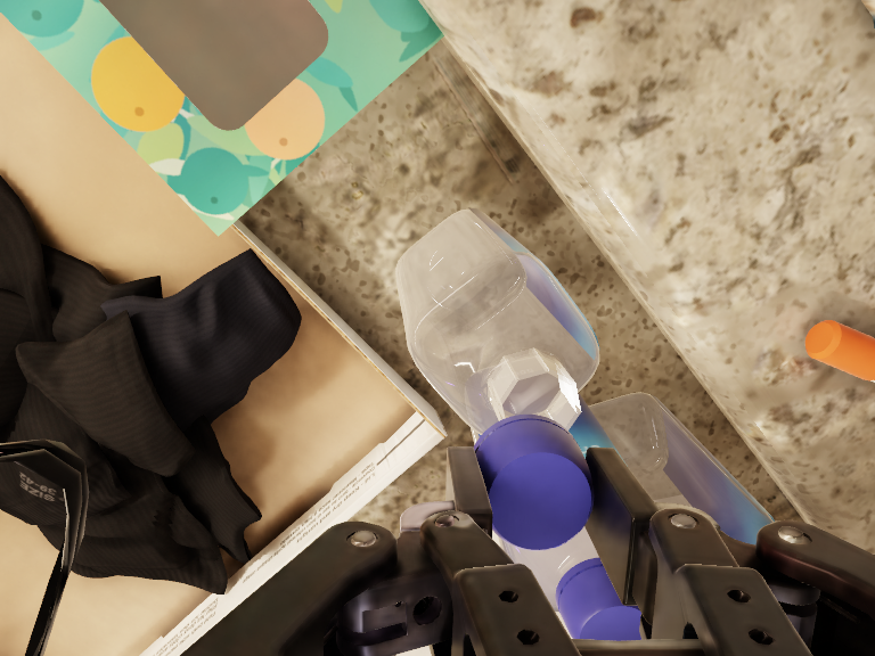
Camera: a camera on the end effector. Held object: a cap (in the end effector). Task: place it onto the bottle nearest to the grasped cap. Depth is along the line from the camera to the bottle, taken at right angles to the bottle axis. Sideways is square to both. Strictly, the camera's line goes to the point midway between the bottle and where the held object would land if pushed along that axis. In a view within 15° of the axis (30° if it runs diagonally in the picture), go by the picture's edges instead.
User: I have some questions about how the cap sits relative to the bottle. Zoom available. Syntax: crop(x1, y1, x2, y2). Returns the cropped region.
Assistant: crop(370, 290, 660, 580)
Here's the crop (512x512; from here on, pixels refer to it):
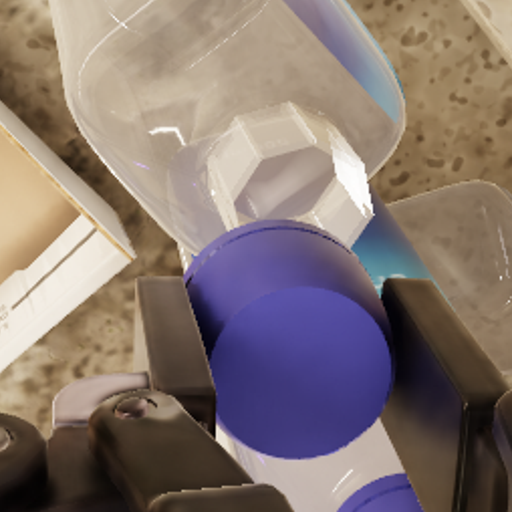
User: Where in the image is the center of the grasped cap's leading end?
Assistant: [273, 315]
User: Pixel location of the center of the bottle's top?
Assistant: [300, 208]
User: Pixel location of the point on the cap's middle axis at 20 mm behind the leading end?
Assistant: [298, 369]
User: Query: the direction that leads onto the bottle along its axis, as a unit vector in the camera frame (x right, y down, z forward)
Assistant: [-0.10, -0.32, 0.94]
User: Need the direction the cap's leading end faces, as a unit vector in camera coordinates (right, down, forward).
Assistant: [-0.04, -0.16, 0.99]
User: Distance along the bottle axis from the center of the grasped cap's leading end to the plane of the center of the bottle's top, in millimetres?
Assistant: 20 mm
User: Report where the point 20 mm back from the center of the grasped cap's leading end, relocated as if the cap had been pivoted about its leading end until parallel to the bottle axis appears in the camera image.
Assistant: [306, 390]
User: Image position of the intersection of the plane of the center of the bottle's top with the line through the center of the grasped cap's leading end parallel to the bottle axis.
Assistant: [246, 253]
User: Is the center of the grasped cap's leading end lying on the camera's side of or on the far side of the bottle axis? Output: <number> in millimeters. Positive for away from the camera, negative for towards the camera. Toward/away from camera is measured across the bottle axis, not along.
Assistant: 3
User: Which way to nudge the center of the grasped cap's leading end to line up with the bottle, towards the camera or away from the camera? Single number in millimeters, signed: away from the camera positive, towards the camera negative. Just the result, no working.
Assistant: -3
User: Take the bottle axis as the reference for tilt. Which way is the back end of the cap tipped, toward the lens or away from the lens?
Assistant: Toward the lens
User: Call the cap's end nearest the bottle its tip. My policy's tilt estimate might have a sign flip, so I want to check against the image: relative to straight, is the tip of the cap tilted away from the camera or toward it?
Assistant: The tip is tilted away from the camera.
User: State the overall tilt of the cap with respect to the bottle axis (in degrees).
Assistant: 10.2°
